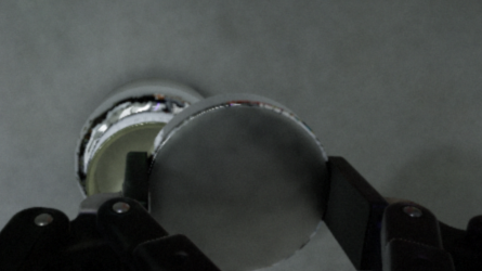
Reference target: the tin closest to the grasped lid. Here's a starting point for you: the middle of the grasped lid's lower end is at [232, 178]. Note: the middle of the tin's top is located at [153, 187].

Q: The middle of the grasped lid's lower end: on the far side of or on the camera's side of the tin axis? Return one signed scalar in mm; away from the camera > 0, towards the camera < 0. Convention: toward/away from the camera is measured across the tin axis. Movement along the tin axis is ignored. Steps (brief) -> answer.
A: Leading end at [232, 178], tin at [153, 187]
Gap along the axis ≈ 38.0 mm
Pushed straight on, it lands at [218, 144]
Its miss has a component of 31.0 px towards the camera
Scale that way ≈ 2.11 px/mm
Offset = 31.0 / 2.11 = 14.7 mm
=> -14.7

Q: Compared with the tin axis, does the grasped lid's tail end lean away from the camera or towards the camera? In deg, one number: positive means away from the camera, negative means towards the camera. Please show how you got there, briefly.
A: If it were straight, the grasped lid would be seen about 25° from end-on
It's seen about 26° from end-on
Its tail end leans 26 - 25 = 1° away from the camera, so its leading end points towards the camera
=> +1

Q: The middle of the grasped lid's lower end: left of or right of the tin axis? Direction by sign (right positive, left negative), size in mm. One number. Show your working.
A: Leading end at [232, 178], tin at [153, 187]
Gap along the axis ≈ 38.0 mm
Pushed straight on, it lands at [218, 144]
Its miss has a component of 71.8 px right
Scale that way ≈ 2.26 px/mm
Offset = 71.8 / 2.26 = 31.8 mm
=> +31.8

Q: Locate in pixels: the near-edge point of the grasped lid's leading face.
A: [220, 94]

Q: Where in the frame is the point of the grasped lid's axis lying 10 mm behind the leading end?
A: [237, 190]

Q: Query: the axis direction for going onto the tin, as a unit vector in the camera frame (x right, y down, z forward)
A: [-0.02, -0.26, 0.97]

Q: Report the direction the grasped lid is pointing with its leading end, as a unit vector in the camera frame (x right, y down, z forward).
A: [-0.02, -0.28, 0.96]

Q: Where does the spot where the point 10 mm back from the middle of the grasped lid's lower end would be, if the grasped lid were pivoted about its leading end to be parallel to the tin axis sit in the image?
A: [237, 190]
